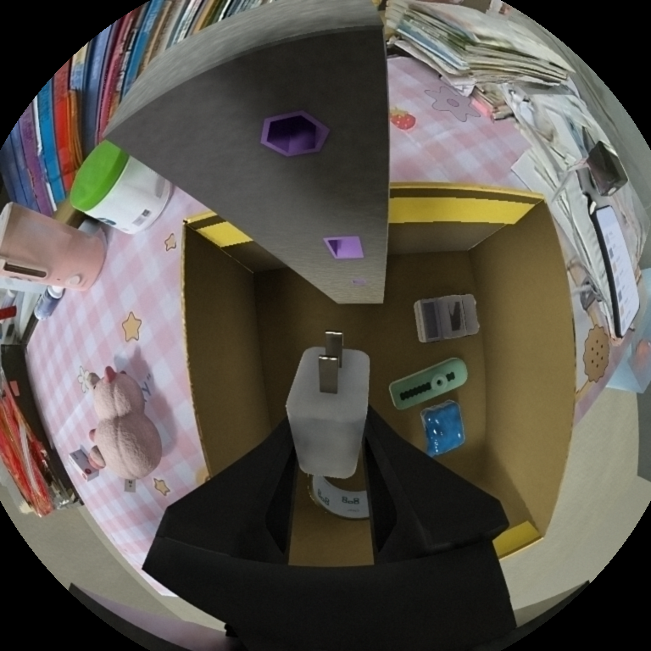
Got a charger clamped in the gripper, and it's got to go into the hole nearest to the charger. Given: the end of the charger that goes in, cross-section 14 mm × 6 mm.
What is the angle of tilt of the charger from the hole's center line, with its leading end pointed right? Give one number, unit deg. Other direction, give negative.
0
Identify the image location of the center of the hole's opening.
(345, 248)
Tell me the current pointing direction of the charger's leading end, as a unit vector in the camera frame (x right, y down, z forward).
[-0.01, -0.82, -0.57]
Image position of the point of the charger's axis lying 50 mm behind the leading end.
(331, 430)
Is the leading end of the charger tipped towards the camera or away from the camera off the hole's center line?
Towards
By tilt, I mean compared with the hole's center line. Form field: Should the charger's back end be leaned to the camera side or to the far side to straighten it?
The back end should be leaned 37° to the camera side.
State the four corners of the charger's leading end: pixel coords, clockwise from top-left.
(325, 329), (343, 330), (338, 358), (317, 356)
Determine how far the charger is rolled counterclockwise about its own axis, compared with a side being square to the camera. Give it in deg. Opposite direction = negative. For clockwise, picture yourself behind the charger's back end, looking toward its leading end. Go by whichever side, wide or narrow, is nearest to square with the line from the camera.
+8
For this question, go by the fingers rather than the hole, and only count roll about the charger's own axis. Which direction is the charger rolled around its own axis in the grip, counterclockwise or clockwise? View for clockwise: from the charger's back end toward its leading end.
Counterclockwise
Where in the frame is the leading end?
(331, 343)
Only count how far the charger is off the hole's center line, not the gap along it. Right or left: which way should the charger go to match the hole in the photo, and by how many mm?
Right, 4.2 mm
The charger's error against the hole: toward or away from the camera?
Away
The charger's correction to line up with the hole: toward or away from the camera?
Toward
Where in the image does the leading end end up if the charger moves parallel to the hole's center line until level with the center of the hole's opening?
(332, 251)
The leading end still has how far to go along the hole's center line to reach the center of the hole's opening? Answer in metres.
0.0294 m
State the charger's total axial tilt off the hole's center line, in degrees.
37°
